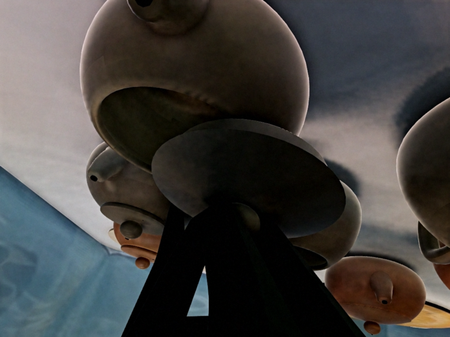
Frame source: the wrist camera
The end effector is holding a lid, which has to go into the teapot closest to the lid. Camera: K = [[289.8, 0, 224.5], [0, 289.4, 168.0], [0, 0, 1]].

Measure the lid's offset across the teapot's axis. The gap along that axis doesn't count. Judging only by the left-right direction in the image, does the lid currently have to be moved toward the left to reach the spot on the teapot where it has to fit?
Yes
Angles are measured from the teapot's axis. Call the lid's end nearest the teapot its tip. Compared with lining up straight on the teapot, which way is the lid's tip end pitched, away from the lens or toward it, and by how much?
Away from the lens, 5°
